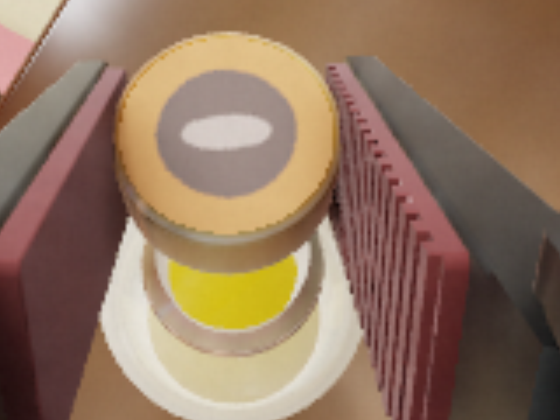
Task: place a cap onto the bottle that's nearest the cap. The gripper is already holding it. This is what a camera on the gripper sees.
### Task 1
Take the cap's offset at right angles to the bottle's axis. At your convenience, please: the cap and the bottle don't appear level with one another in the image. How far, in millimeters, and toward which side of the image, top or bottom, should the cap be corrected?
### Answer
Toward the bottom, 10.1 mm

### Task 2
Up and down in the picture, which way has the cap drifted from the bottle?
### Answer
Up

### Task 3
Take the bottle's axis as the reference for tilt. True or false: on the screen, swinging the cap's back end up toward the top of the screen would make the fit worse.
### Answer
True
